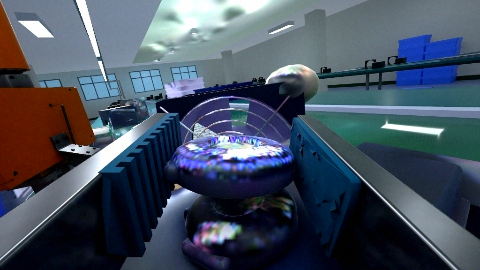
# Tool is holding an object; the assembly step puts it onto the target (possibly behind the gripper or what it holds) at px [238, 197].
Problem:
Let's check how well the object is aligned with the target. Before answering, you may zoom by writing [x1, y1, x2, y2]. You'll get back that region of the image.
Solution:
[120, 70, 320, 270]
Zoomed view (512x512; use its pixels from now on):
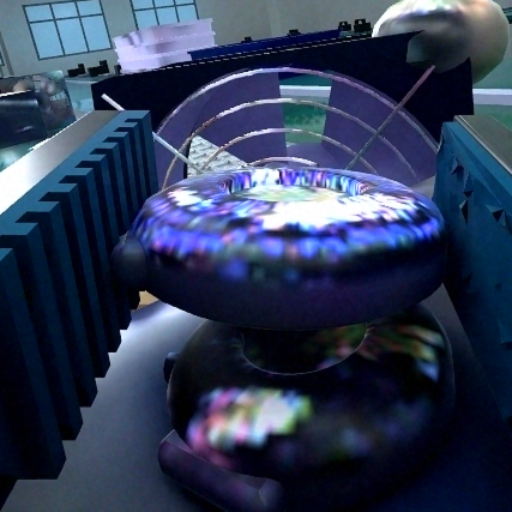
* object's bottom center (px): (291, 261)
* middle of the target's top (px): (303, 326)
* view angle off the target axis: 56 degrees
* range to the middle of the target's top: 8.1 cm
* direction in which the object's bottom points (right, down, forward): [-0.02, 0.98, 0.18]
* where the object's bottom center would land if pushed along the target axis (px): (303, 328)
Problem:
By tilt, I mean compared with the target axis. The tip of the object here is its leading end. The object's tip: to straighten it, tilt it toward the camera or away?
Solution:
Away, by 5°.
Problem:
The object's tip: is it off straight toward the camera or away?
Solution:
Toward, by 5°.
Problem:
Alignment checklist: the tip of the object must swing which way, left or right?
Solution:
right
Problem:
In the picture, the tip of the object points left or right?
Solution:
left
